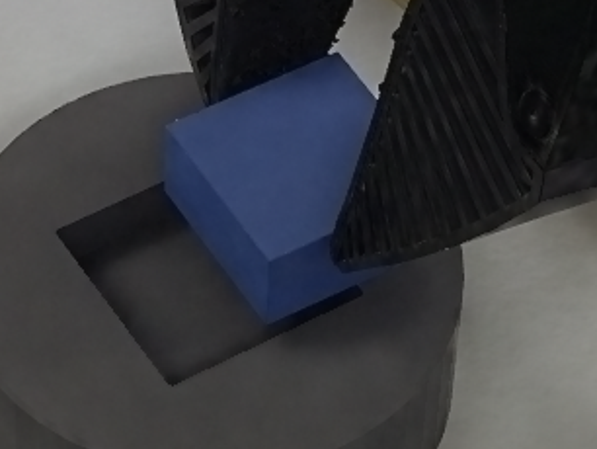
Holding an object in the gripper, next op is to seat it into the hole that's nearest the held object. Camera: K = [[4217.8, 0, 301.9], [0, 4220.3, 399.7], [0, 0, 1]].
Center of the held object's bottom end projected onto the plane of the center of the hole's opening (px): (299,235)
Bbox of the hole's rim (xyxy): [54, 143, 364, 386]
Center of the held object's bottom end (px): (300,219)
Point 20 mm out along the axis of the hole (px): (211,155)
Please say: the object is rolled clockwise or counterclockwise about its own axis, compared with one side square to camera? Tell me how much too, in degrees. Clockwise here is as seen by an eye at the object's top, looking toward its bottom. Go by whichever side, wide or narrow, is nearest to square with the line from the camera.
Counterclockwise, 33.4°
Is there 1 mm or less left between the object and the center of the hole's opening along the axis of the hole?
No
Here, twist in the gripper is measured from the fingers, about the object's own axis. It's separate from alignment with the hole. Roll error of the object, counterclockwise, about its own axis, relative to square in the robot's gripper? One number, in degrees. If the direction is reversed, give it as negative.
-0.7
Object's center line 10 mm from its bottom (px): (303,164)
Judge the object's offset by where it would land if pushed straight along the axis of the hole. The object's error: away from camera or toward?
Away from the camera.
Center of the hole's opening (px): (208,262)
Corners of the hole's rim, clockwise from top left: (54,231), (245,143), (364,294), (169,386)
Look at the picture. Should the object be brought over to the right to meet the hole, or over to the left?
left
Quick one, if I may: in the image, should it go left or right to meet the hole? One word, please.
left
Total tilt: 1.1°
